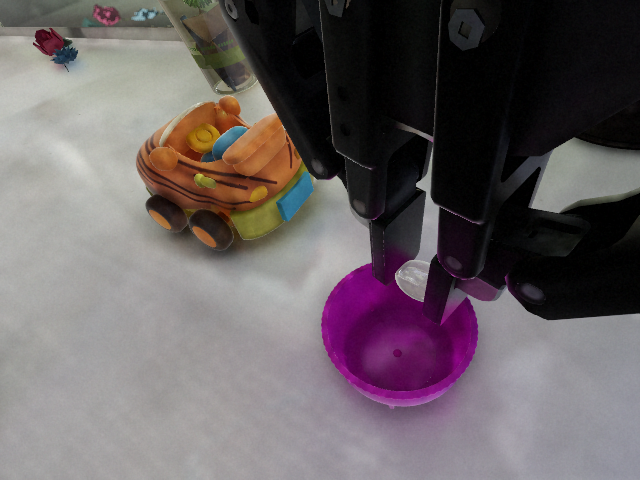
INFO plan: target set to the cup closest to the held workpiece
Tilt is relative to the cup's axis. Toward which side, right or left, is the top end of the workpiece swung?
right
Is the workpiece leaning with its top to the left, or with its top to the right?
Top to the right
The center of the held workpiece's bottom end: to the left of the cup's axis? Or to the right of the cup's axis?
Right
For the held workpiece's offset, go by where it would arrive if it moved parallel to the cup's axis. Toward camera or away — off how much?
12.2 mm away from the camera.
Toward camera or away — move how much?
12.2 mm toward the camera.
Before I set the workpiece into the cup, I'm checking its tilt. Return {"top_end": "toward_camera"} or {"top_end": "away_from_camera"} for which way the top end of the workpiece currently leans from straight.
{"top_end": "away_from_camera"}
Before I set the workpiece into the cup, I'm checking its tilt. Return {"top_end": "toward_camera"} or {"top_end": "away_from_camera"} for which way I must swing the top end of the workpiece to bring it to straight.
{"top_end": "toward_camera"}
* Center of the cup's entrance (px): [395, 318]
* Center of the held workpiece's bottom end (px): [420, 285]
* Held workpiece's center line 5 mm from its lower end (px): [424, 275]
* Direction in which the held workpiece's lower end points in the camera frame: [-0.13, 0.80, 0.59]
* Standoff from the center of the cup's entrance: 5.0 mm
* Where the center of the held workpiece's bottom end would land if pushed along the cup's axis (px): [420, 292]
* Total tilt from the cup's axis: 22°
